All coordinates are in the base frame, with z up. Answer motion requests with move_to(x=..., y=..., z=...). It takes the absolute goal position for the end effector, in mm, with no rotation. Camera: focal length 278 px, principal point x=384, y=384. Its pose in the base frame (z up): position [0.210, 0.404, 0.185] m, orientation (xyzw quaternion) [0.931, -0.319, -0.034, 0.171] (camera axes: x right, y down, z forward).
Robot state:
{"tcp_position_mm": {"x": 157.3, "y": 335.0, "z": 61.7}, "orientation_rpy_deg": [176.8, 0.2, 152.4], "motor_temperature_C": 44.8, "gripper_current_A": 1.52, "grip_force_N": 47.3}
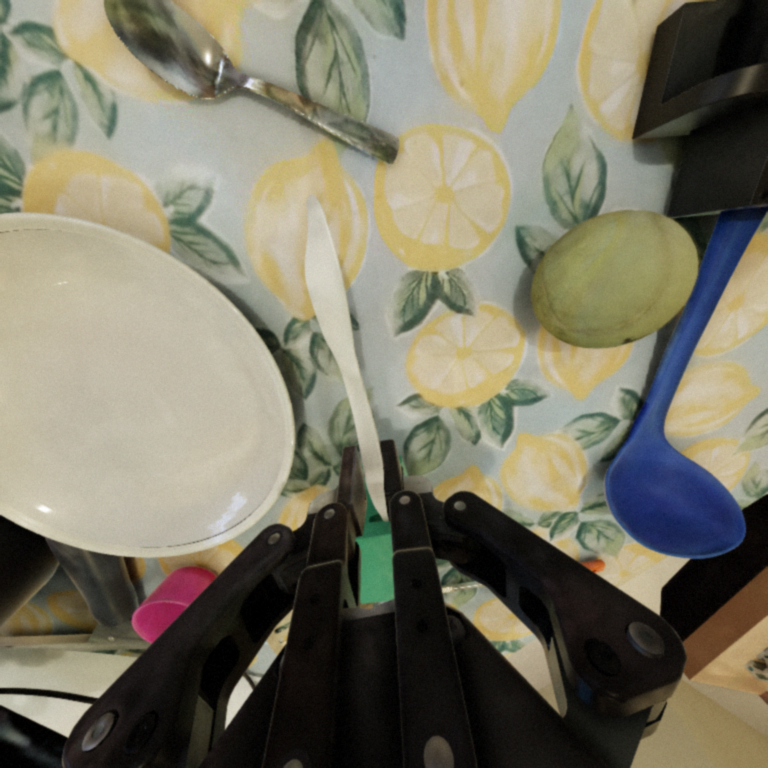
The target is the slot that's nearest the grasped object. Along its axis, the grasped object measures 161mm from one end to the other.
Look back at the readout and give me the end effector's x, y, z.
{"x": 157.3, "y": 335.0, "z": 61.7}
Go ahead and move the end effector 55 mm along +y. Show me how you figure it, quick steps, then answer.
Now at {"x": 157.3, "y": 335.0, "z": 61.7}
Move by {"x": 0.0, "y": 55.0, "z": 0.0}
x: 157.3 + 0.0 = 157.3
y: 335.0 + 55.0 = 390.0
z: 61.7 + 0.0 = 61.7
So: move_to(x=157.3, y=390.0, z=61.7)
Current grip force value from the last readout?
47.3 N
